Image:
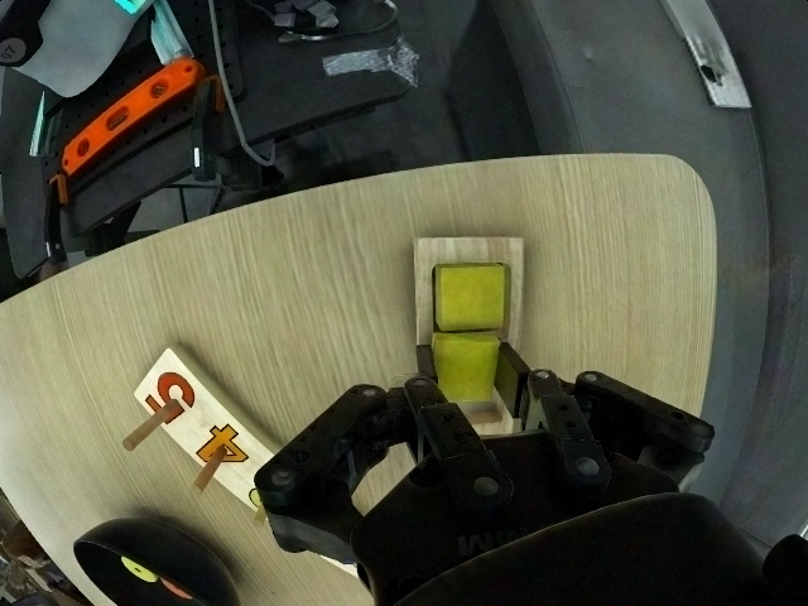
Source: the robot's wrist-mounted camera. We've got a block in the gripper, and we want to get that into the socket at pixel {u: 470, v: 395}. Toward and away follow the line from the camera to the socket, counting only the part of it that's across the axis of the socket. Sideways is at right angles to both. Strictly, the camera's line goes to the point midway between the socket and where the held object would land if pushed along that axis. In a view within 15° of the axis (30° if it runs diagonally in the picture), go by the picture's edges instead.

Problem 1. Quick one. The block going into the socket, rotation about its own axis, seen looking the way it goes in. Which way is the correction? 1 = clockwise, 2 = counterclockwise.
2

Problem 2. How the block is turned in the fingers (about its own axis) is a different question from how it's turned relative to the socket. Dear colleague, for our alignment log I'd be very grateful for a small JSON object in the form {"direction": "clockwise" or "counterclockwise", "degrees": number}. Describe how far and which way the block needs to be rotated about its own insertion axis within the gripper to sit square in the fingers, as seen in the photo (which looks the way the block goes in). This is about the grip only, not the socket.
{"direction": "counterclockwise", "degrees": 6}

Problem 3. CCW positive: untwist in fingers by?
+6°

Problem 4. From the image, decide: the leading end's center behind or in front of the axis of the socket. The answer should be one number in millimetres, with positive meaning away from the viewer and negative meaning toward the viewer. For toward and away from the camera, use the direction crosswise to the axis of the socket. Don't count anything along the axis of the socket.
-21.5

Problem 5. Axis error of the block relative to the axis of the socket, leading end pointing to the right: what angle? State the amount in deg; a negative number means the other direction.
1
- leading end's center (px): [460, 363]
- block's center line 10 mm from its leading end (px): [464, 371]
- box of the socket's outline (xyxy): [433, 359, 508, 428]
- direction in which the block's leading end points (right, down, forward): [-0.03, -0.21, 0.98]
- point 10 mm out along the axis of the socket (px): [474, 404]
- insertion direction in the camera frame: [-0.05, -0.21, 0.98]
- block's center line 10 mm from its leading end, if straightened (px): [465, 371]
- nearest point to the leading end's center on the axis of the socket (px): [472, 398]
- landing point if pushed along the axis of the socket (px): [459, 360]
